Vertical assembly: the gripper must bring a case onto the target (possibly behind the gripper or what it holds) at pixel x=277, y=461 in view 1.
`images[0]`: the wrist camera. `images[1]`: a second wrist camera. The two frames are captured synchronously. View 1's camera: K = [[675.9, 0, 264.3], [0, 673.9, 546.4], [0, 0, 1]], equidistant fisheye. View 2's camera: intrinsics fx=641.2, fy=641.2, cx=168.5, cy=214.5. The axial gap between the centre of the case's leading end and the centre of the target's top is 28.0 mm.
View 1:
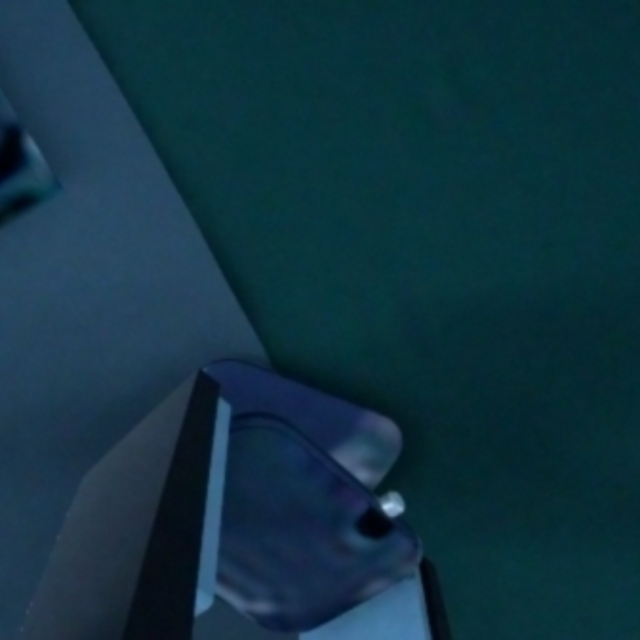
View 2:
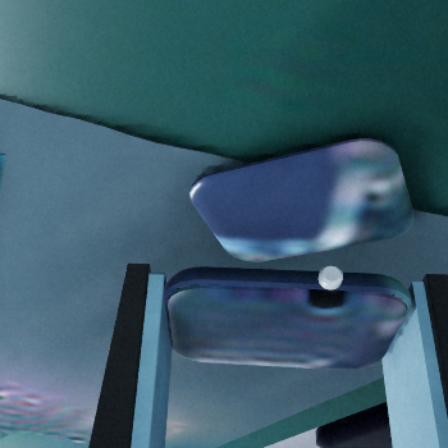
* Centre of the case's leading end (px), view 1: (282, 520)
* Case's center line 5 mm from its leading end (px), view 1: (282, 541)
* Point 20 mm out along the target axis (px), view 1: (277, 528)
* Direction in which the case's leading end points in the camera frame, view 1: [0.02, -0.72, 0.69]
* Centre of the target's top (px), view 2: (302, 213)
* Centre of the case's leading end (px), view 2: (280, 305)
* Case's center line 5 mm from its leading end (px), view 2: (280, 328)
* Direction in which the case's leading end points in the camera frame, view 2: [0.08, -0.82, 0.57]
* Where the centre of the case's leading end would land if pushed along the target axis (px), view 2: (277, 193)
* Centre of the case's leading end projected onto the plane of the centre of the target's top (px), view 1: (280, 424)

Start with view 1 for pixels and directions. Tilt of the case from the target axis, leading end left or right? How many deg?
Right, 1°

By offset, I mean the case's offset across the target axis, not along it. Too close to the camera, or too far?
Too close.

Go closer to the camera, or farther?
Farther.
